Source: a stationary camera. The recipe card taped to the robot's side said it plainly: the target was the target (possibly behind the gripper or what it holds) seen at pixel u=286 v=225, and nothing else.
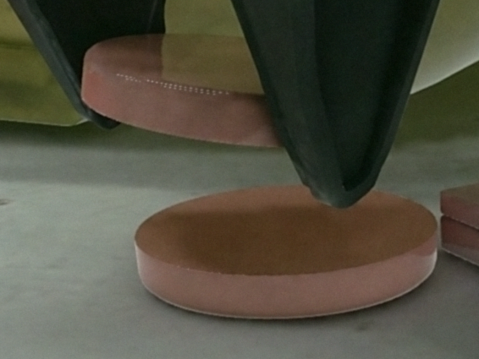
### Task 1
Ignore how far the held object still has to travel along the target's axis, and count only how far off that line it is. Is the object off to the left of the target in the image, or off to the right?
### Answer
It's off to the left.
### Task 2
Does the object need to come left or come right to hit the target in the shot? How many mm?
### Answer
Right, 7.2 mm
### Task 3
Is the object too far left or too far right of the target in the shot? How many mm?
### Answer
Left, 7.2 mm
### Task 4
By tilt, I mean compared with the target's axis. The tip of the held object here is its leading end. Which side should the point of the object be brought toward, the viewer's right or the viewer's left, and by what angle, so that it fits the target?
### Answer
The viewer's right, 8°
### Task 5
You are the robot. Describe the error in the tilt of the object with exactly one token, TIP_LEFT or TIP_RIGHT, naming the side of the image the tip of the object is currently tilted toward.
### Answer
TIP_LEFT
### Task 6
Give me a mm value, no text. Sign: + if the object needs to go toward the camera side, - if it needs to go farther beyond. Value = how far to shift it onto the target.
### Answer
-7.0
